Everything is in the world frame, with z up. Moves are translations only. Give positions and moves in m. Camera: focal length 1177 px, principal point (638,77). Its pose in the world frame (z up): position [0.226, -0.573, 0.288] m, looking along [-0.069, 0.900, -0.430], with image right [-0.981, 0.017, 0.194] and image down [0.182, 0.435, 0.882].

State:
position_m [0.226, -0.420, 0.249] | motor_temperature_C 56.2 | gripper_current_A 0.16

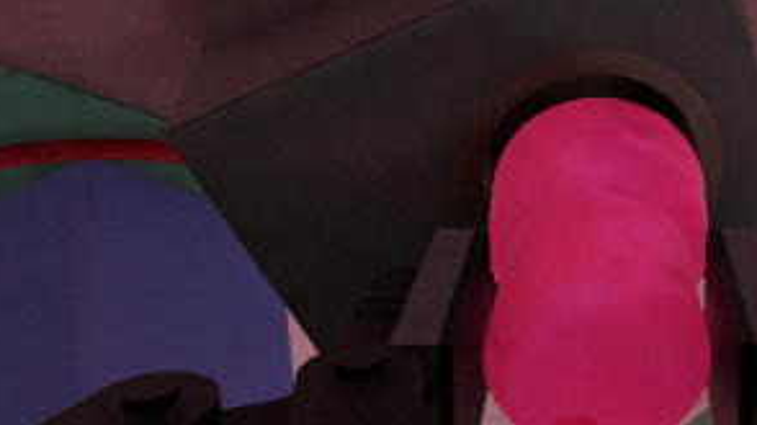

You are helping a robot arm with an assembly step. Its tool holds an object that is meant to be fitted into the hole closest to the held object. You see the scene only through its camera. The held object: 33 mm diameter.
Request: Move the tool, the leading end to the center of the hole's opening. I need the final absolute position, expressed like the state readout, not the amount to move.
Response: [0.226, -0.414, 0.244]

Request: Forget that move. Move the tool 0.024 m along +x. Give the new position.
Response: [0.250, -0.420, 0.249]
